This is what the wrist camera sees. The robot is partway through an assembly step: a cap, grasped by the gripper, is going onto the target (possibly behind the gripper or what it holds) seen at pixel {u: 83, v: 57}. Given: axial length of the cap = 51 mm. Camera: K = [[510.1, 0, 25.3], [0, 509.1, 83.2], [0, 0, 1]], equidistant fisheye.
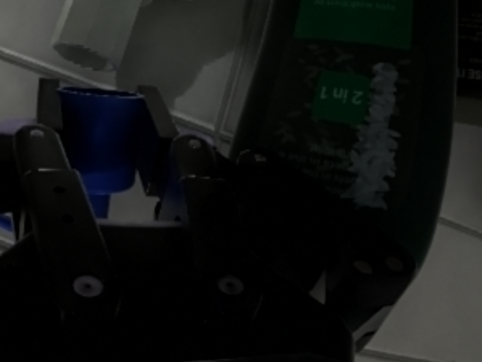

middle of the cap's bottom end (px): (100, 91)
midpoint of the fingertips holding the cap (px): (93, 108)
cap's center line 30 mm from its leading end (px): (91, 179)
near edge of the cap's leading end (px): (104, 95)
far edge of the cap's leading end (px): (96, 88)
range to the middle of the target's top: 17.4 cm
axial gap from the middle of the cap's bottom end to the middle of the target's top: 9.8 mm
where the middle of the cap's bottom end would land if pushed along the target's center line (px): (109, 65)
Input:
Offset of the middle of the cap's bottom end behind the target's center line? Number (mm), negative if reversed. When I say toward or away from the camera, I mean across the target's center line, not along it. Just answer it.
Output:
-2.4
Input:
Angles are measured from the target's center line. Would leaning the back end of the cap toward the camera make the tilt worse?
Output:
No
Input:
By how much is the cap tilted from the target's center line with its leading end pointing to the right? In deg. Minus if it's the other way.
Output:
-15
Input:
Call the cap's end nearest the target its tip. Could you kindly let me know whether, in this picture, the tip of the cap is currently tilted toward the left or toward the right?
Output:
The tip is tilted toward the left.
